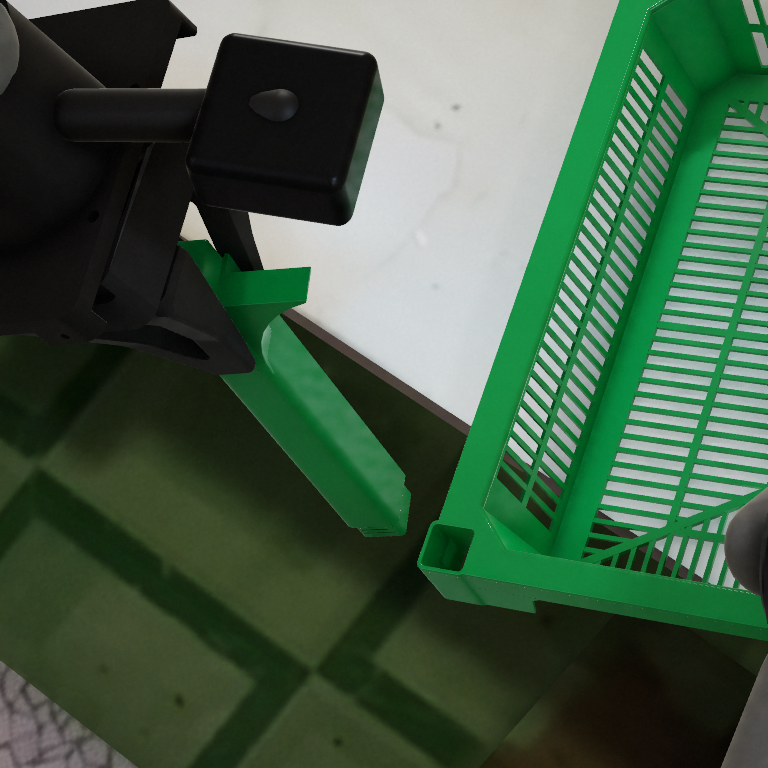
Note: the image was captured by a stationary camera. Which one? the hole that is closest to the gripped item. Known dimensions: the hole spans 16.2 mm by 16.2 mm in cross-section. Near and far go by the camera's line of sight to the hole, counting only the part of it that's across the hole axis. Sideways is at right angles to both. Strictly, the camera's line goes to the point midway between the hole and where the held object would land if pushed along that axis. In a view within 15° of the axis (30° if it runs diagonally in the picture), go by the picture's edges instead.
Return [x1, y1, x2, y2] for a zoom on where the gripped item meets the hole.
[300, 370, 550, 620]
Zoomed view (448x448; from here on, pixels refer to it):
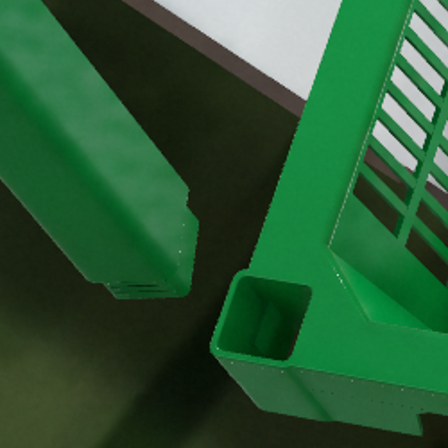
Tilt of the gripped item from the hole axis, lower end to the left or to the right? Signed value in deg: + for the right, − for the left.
0
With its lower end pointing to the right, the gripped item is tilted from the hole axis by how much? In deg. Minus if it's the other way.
0
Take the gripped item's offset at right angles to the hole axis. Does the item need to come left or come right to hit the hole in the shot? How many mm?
Right, 9.2 mm
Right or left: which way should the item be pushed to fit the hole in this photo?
It should be pushed to the right.
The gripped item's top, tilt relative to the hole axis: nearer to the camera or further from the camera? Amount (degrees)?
Nearer, 1°
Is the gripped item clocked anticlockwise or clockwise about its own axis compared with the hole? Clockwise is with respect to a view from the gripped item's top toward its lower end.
Anticlockwise
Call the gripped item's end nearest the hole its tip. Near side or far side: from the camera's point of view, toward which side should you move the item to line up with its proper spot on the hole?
Near side
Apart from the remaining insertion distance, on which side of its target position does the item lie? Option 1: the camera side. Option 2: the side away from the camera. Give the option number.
2
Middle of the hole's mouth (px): (264, 318)
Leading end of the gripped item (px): (156, 261)
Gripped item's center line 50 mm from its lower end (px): (59, 144)
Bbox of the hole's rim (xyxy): [214, 274, 314, 362]
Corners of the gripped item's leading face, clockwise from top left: (123, 225), (199, 222), (189, 297), (112, 300)
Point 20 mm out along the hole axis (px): (229, 274)
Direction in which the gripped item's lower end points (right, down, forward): [0.35, 0.46, 0.81]
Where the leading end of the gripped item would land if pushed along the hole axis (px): (209, 325)
